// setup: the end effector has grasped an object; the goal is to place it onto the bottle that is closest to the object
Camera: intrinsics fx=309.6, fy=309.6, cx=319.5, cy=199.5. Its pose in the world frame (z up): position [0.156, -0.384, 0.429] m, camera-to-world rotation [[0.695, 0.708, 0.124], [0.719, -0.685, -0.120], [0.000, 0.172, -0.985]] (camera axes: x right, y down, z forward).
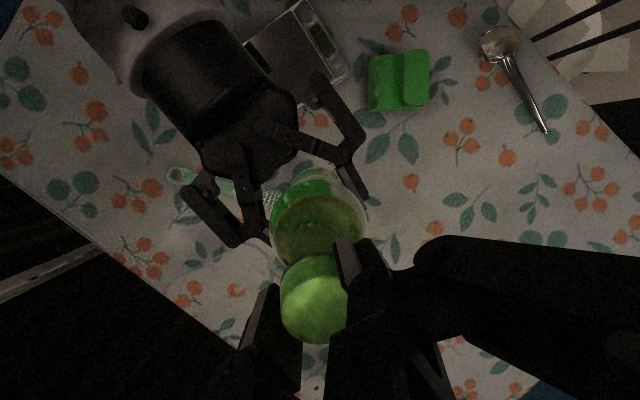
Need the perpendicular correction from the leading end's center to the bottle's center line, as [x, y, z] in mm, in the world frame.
[-2.0, 1.7, 0.0]
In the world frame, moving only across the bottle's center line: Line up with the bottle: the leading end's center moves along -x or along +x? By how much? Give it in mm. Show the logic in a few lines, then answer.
Move right ≈ -0.2 mm, along [0.71, 0.71, 0.00]
Move to the far side ≈ -2.6 mm, along [0.71, -0.71, 0.00]
x: -0.2 × 0.71 + -2.6 × 0.71 = -2.0 mm
So: 2.0 mm -x
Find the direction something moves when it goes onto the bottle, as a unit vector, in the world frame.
[0.00, 0.00, -1.00]
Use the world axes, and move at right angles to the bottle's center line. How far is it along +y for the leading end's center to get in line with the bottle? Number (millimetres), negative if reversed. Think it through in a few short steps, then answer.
Move right ≈ -0.2 mm, along [0.71, 0.71, 0.00]
Move to the far side ≈ -2.6 mm, along [0.71, -0.71, 0.00]
y: -0.2 × 0.71 + -2.6 × -0.71 = 1.7 mm
So: +1.7
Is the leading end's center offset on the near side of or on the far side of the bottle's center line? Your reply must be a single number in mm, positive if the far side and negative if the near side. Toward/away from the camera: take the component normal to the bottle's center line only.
+2.6
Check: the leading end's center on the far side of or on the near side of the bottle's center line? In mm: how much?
2.6 mm to the far side
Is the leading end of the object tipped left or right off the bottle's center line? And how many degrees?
7° left
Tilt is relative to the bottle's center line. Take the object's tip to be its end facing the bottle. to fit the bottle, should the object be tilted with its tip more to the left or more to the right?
right
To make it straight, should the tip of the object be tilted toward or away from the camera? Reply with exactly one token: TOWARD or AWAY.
AWAY
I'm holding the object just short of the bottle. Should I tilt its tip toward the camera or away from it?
Away from the camera.
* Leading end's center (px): [318, 284]
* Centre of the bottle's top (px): [317, 261]
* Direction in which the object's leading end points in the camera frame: [-0.12, -0.34, 0.93]
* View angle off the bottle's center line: 21°
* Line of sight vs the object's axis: 36°
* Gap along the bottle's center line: 18.3 mm
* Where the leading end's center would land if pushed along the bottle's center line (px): [318, 267]
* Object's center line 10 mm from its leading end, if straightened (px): [317, 296]
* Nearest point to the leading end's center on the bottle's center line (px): [317, 278]
